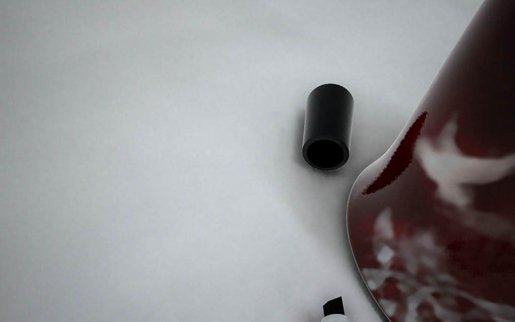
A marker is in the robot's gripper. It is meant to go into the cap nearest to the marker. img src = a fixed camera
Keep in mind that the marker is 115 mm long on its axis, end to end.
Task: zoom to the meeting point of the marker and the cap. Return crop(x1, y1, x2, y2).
crop(210, 72, 460, 322)
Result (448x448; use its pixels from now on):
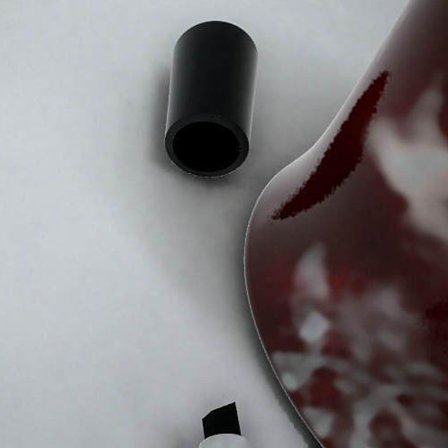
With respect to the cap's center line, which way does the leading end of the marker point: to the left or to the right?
Left
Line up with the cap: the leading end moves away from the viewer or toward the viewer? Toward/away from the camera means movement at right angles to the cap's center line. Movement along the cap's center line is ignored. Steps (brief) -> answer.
Leading end at (220, 404), cap at (205, 147)
Gap along the axis ≈ 54.7 mm
Pushed straight in, it lands at (237, 144)
Its miss has a component of 5.5 px toward the viewer
Scale that way ≈ 3.87 px/mm
Offset = 5.5 / 3.87 = 1.4 mm
Answer: Away
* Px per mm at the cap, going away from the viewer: 3.8
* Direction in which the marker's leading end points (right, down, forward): [-0.01, -0.69, 0.73]
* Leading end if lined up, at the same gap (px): (176, 402)
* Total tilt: 12 deg
